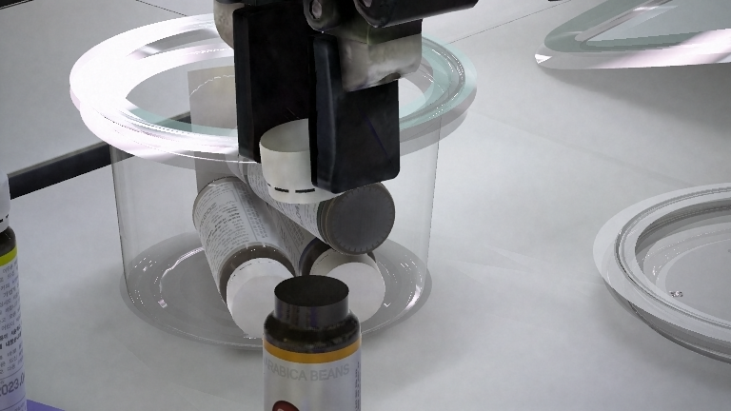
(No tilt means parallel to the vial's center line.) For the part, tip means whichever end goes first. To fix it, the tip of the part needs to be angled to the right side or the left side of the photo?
It needs to be angled to the left side.

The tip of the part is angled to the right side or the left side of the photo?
It is angled to the right side.
